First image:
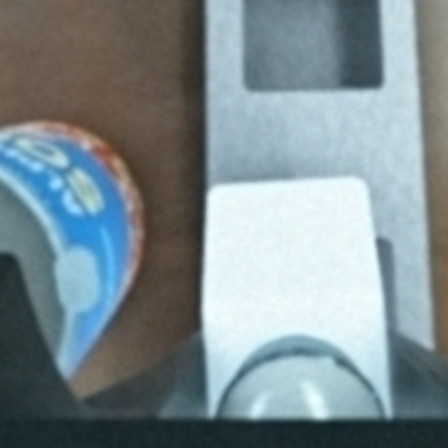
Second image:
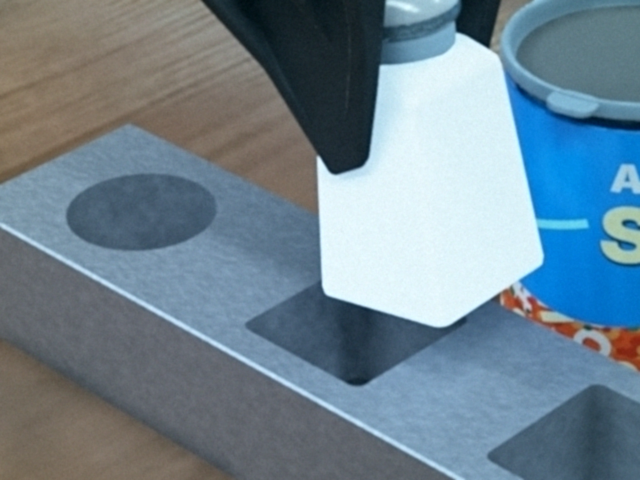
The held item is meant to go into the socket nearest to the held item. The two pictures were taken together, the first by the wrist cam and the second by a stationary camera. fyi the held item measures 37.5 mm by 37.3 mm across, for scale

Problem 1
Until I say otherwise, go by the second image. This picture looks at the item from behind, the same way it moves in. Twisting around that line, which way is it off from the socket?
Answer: Counterclockwise.

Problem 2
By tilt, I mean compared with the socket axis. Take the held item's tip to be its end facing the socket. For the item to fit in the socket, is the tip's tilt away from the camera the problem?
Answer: No

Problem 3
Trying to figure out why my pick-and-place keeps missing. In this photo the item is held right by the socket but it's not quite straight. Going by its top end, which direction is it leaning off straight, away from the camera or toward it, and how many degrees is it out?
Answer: Away from the camera, 6.3°

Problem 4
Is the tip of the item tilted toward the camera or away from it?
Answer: toward

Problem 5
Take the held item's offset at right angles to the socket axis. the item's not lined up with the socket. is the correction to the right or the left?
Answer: to the left

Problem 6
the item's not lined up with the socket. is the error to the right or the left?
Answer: to the right

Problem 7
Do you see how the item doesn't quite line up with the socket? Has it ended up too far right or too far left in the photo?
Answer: It's ended up too far right.

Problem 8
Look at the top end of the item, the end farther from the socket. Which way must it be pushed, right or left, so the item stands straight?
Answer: Right

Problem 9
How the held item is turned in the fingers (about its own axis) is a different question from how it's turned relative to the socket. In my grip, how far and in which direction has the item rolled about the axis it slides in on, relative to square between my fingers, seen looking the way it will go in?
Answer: 3.0° counterclockwise

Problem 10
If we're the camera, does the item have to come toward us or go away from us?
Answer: away from us

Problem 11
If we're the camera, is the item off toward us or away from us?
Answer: toward us
